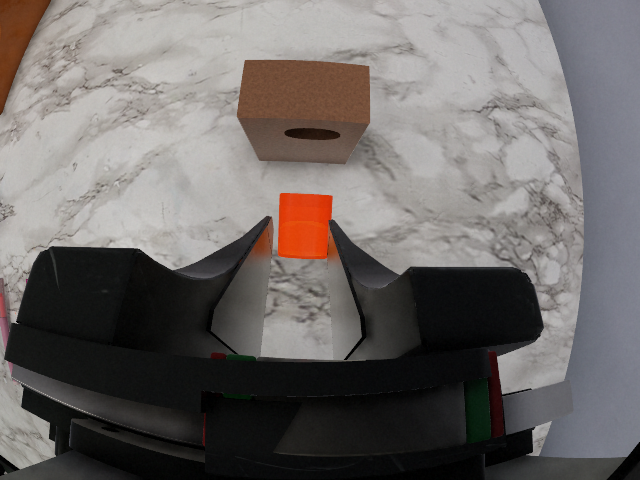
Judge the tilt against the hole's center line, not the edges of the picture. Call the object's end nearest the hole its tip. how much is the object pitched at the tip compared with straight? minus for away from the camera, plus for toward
+6°
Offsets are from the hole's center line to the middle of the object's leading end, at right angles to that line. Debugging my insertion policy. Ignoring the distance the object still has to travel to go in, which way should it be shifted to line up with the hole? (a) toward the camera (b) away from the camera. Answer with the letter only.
a
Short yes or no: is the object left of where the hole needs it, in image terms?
Yes
